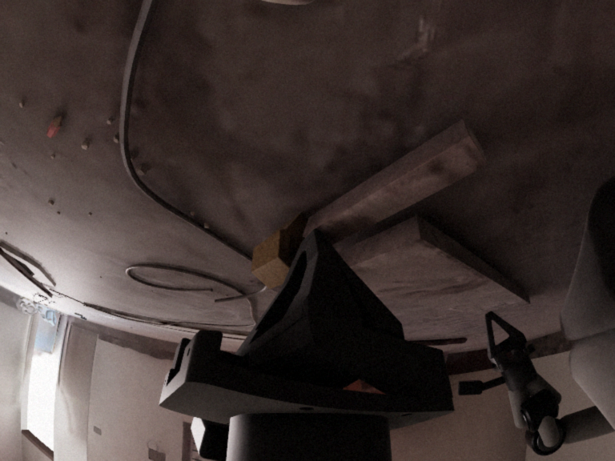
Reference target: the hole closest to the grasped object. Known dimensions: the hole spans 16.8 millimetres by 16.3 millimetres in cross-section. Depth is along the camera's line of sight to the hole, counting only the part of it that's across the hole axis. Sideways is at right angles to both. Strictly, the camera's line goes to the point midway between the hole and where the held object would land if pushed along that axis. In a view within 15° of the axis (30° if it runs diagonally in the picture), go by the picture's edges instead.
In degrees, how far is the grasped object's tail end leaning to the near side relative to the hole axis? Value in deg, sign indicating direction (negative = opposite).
0
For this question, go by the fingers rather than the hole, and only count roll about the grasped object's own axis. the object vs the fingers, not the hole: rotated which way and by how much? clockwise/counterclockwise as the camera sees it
clockwise, 8°
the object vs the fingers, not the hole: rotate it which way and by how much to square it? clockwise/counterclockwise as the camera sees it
counterclockwise, 8°
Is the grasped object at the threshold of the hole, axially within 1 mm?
No
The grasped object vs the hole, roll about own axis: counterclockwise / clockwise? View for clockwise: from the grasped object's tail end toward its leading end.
Clockwise
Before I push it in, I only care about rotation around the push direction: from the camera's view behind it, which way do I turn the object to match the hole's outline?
Counterclockwise
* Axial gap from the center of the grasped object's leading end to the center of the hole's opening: 13.0 mm
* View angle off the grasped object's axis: 46 degrees
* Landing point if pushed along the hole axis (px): (303, 240)
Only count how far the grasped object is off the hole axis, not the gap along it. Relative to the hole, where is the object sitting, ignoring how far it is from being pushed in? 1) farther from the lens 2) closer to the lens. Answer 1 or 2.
1
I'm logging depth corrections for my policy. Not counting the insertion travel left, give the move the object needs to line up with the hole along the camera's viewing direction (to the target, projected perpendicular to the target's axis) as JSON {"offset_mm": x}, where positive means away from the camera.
{"offset_mm": -5.7}
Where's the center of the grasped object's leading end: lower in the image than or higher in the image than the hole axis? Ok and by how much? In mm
Higher, 4.3 mm
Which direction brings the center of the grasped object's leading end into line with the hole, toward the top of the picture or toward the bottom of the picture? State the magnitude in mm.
Down, 4.3 mm
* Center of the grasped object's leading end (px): (315, 233)
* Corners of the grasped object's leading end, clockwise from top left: (309, 217), (327, 231), (321, 250), (301, 236)
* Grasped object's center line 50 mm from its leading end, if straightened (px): (377, 198)
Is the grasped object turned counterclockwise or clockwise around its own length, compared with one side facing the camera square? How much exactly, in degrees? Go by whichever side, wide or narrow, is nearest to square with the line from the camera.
Counterclockwise, 32 degrees
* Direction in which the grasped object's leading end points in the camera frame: [-0.60, 0.36, 0.71]
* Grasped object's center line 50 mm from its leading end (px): (377, 198)
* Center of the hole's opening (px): (300, 249)
